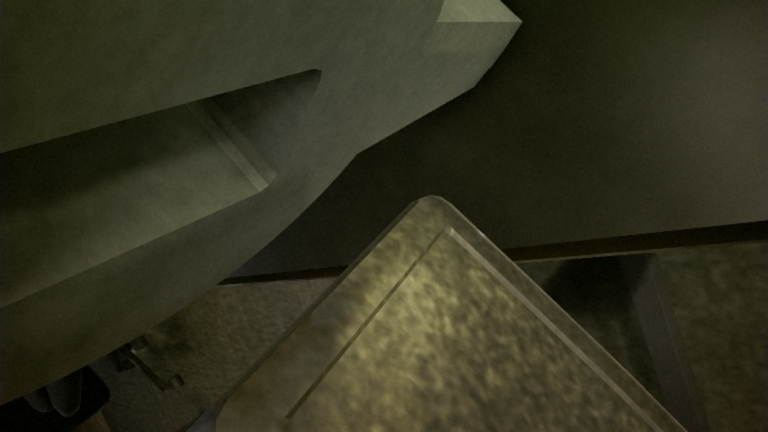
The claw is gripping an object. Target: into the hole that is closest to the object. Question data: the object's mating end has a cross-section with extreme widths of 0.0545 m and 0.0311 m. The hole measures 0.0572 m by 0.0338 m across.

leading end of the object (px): (297, 314)
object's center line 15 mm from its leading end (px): (370, 389)
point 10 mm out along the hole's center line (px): (199, 231)
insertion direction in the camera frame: [-0.66, -0.73, 0.19]
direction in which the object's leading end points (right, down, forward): [-0.70, -0.71, 0.04]
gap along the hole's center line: 29 mm
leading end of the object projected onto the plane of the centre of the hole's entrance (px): (179, 170)
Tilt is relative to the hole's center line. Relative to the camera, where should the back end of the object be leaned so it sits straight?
Toward the camera
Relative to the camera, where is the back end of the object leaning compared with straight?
Away from the camera
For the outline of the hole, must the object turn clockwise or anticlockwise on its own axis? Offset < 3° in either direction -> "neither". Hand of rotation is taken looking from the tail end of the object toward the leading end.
neither
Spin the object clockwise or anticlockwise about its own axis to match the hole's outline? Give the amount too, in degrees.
anticlockwise, 2°
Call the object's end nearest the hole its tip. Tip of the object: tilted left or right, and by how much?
Left by 5°
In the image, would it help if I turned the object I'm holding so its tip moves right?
Yes
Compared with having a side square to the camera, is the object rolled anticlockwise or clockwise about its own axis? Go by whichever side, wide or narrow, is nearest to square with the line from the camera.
clockwise
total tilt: 9°
